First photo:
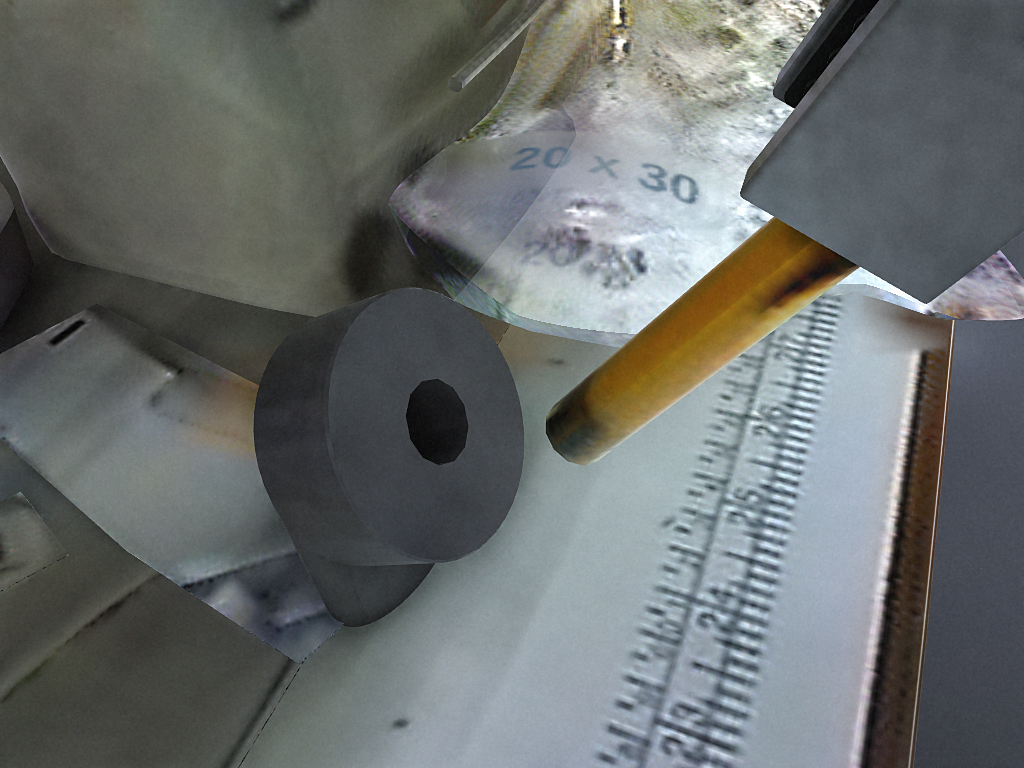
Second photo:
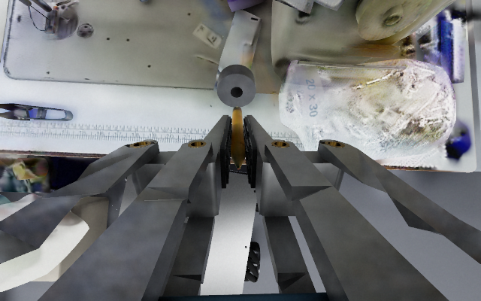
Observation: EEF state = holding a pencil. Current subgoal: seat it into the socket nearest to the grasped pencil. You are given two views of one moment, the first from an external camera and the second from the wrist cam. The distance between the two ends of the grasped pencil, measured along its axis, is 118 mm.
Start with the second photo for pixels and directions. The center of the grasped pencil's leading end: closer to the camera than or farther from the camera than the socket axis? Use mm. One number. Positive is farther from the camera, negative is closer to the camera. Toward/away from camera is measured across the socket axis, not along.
9.1
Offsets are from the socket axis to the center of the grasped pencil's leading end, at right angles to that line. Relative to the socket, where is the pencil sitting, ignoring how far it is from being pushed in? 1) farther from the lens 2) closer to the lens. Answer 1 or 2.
1
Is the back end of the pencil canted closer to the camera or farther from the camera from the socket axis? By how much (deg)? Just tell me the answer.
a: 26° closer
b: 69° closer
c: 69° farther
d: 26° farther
a
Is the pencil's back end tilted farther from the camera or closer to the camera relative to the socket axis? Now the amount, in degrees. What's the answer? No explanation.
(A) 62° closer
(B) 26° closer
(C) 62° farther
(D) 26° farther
B
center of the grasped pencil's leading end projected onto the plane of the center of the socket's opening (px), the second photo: (236, 98)
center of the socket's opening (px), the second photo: (236, 92)
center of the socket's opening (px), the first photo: (438, 421)
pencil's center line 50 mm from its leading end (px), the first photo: (782, 267)
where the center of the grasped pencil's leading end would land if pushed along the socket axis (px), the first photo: (468, 452)
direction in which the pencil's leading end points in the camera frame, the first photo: [-0.45, 0.45, 0.77]
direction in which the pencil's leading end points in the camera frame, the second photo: [-0.03, -0.50, 0.87]
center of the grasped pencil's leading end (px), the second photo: (237, 110)
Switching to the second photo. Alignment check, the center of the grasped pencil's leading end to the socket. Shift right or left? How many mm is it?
left, 0.4 mm
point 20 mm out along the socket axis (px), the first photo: (524, 404)
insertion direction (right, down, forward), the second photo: [-0.02, -0.83, 0.56]
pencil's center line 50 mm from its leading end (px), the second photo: (237, 125)
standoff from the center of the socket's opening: 23.8 mm
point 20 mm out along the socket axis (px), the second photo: (236, 102)
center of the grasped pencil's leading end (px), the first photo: (572, 435)
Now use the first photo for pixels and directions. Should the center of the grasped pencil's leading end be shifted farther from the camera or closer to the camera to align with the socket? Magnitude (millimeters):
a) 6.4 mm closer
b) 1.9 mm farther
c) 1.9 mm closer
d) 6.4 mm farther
a
